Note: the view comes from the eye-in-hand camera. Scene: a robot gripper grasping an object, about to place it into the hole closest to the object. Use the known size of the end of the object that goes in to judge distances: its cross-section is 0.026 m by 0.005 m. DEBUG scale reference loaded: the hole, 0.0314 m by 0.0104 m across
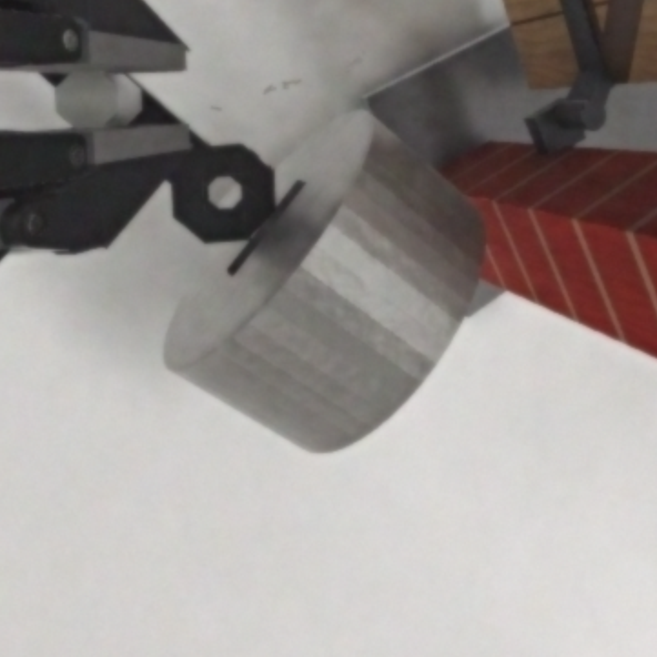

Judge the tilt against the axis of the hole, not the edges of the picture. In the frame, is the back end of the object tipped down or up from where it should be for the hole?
up
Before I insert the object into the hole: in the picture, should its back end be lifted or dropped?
Dropped
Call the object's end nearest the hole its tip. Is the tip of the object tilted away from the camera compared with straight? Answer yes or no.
no
